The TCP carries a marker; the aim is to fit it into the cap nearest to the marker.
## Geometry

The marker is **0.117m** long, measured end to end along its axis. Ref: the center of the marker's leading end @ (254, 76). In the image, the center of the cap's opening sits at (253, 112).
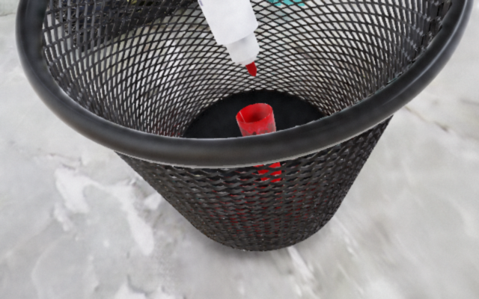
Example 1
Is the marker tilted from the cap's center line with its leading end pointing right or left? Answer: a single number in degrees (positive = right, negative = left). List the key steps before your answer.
Leading end at (254, 76)
20 mm back along its center line: (231, 18)
If it were straight, that would be at (239, 15)
The difference has a component of 9.2 px left
At about 3.37 px/mm, that's 9.2 / 3.37 = 2.7 mm
Its tail end leans asin(2.7 / 20) = 8° that way, so its leading end points right
Answer: +8
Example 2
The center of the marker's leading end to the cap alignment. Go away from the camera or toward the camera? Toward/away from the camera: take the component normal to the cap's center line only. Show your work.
Leading end at (254, 76), cap at (253, 112)
Gap along the axis ≈ 15.8 mm
Pushed straight in, it lands at (264, 115)
Its miss has a component of 5.2 px toward the camera
Scale that way ≈ 1.39 px/mm
Offset = 5.2 / 1.39 = 3.7 mm
Answer: Away
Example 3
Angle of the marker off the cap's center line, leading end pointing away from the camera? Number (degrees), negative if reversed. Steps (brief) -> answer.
If it were straight, the marker would be seen about 66° from end-on
It's seen about 68° from end-on
Its tail end leans 68 - 66 = 2° away from the camera, so its leading end points toward the camera
Answer: -2
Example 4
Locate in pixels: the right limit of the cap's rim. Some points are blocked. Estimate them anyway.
(270, 108)
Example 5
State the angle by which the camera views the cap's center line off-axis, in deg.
60°
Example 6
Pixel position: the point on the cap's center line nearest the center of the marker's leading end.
(243, 74)
